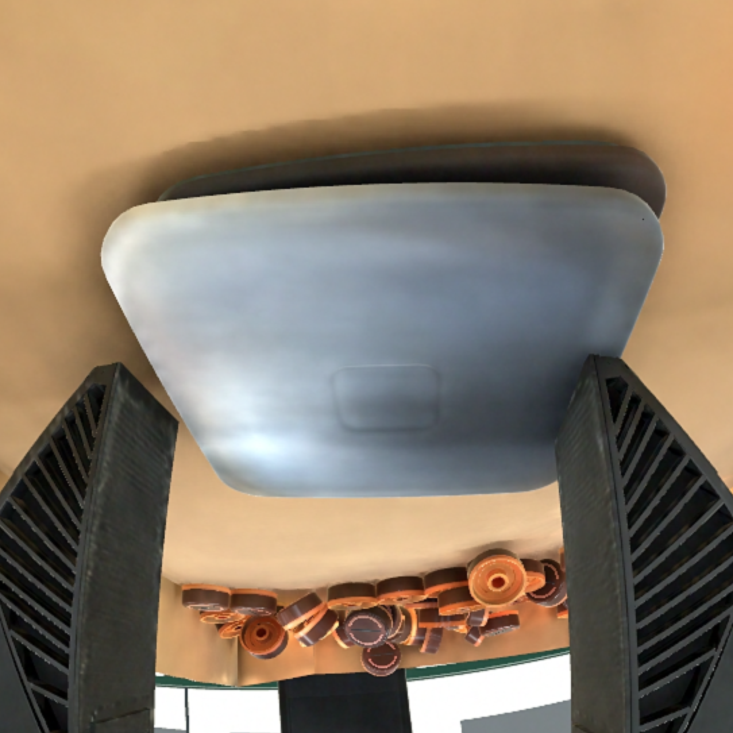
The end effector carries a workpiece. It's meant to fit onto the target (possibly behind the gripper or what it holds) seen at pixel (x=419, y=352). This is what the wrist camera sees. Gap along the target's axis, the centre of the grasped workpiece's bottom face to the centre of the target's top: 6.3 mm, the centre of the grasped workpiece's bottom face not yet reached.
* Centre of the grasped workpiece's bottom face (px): (386,385)
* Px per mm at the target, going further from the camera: 3.5
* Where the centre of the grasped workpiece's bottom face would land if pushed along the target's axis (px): (382,354)

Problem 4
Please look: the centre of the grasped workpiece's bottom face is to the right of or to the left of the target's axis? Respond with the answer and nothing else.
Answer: Left

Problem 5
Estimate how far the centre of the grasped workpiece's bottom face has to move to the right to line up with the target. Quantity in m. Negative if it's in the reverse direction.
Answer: 0.0063

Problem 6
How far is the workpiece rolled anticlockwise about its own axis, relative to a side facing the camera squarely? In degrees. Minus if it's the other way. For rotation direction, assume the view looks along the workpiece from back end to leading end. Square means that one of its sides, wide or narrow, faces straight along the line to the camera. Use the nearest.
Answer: 2.0

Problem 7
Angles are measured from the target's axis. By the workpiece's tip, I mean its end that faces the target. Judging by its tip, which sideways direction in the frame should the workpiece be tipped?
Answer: Left

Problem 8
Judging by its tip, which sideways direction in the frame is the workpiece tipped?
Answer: Right

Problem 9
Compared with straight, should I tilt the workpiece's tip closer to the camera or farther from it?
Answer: Closer to the camera.

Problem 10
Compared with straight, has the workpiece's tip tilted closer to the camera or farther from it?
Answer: Farther from the camera.
